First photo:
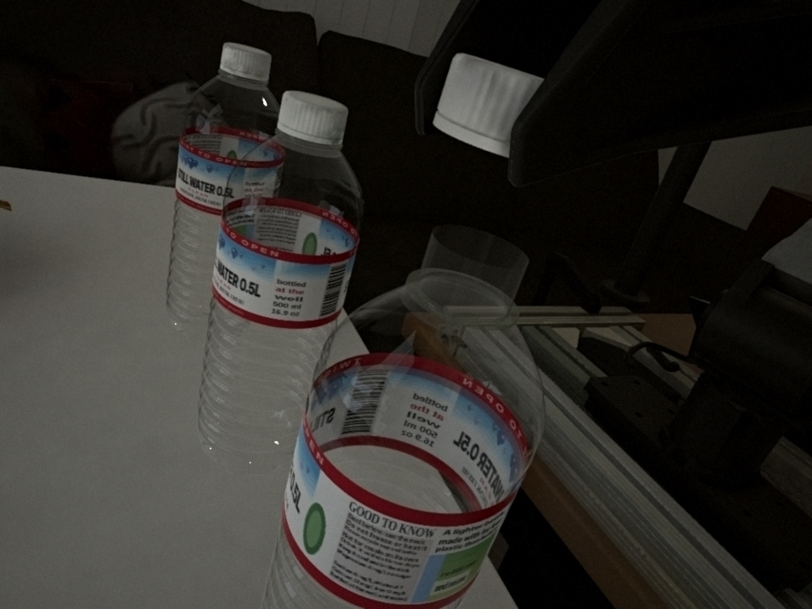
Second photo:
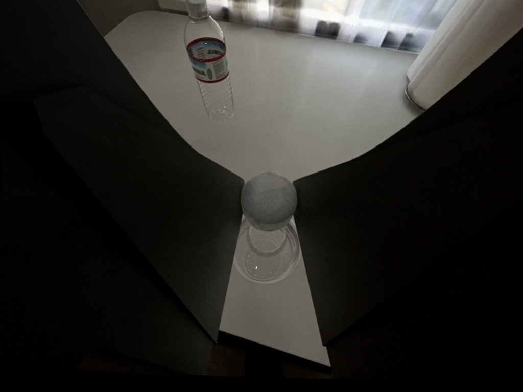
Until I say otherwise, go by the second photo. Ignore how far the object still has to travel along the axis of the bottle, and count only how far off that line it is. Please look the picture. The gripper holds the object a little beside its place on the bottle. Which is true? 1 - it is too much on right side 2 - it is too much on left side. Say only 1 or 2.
2

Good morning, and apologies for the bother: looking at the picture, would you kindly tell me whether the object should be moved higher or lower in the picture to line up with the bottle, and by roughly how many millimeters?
Lower, by 7.9 mm

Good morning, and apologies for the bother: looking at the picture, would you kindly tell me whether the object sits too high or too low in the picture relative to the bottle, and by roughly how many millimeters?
Too high, by 7.9 mm
